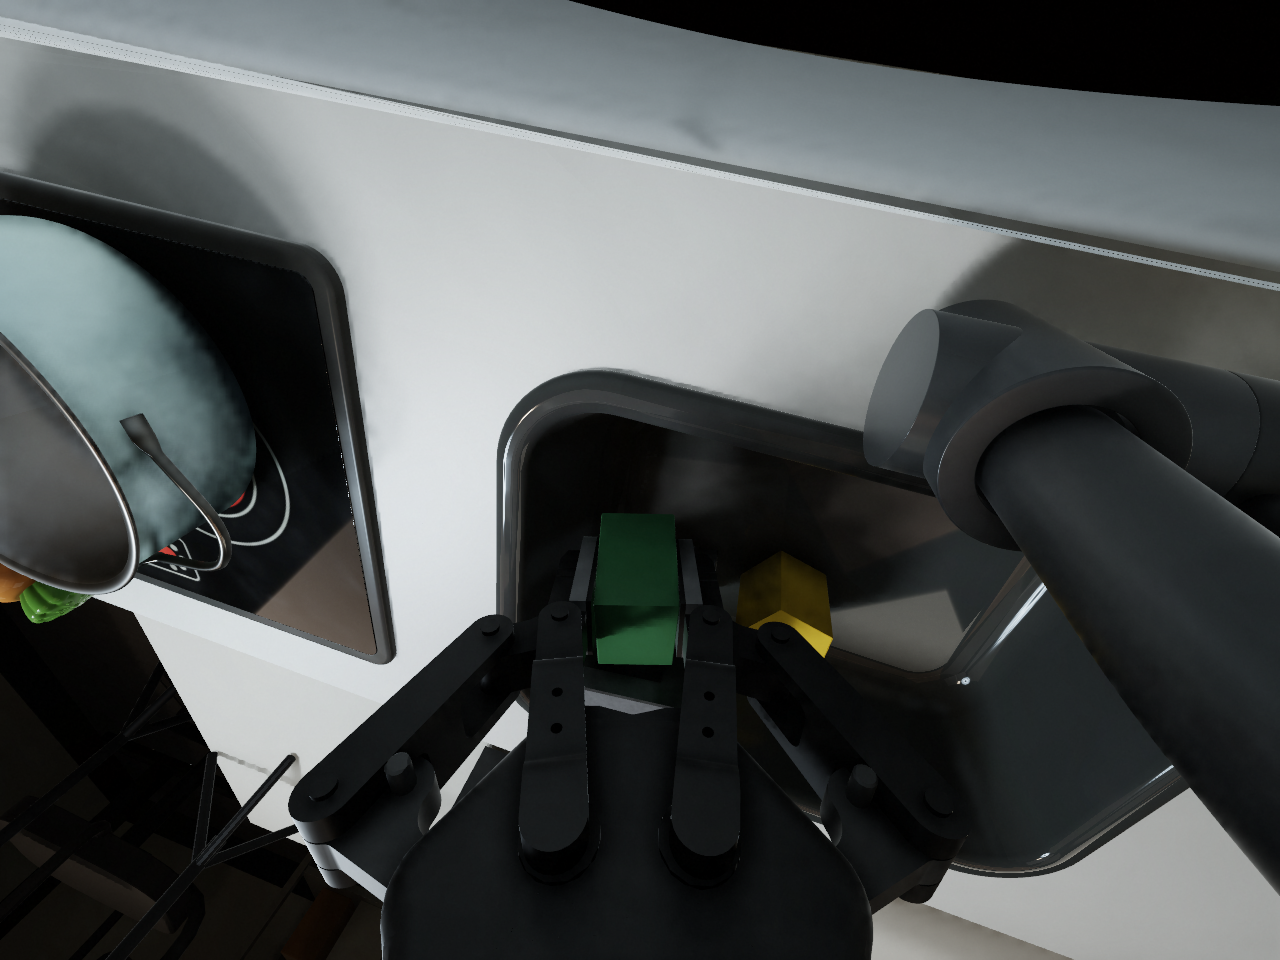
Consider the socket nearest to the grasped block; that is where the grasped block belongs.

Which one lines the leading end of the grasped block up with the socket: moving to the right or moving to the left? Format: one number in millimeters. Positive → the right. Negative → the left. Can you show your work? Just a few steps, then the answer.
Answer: Leading end at x=635, y=616, socket at x=635, y=631
Gap along the axis ≈ 10.0 mm
Pushed straight in, it lands at x=635, y=635
Its miss has a component of 0.4 px to the right
Scale that way ≈ 2.55 px/mm
Offset = 0.4 / 2.55 = 0.2 mm
Answer: -0.2

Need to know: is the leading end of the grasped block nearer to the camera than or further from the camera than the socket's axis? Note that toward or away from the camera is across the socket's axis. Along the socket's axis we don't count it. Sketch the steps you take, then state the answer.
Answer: Leading end at x=635, y=616, socket at x=635, y=631
Gap along the axis ≈ 10.0 mm
Pushed straight in, it lands at x=635, y=635
Its miss has a component of 3.7 px nearer to the camera
Scale that way ≈ 1.98 px/mm
Offset = 3.7 / 1.98 = 1.9 mm
Answer: nearer

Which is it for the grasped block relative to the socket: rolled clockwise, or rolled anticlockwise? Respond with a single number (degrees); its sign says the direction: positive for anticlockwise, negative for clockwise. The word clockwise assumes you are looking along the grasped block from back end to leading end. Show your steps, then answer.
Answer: Across its leading end, its midline runs from x=601, y=616 to x=670, y=617
Matched to the socket, that would run from x=602, y=609 to x=669, y=624
So it's rolled about 13° anticlockwise
Answer: 13

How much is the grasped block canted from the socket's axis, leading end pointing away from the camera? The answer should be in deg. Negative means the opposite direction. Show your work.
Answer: If it were straight, the grasped block would be seen about 44° from end-on
It's seen about 32° from end-on
Its back end leans 44 - 32 = 12° nearer to the camera, so its leading end points further from the camera
Answer: 12

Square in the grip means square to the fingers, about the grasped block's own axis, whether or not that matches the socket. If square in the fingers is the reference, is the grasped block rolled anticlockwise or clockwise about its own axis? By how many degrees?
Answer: anticlockwise, 1°

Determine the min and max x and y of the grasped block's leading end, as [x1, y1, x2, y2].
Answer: [597, 574, 672, 665]

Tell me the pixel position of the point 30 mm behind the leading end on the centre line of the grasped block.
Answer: x=637, y=567

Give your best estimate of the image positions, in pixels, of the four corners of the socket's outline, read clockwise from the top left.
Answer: x=614, y=589, x=679, y=601, x=660, y=682, x=583, y=666

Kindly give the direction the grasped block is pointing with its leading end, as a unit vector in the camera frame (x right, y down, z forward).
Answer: [-0.02, 0.74, 0.67]

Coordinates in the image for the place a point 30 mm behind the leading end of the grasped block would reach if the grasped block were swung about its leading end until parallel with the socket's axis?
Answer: x=637, y=555
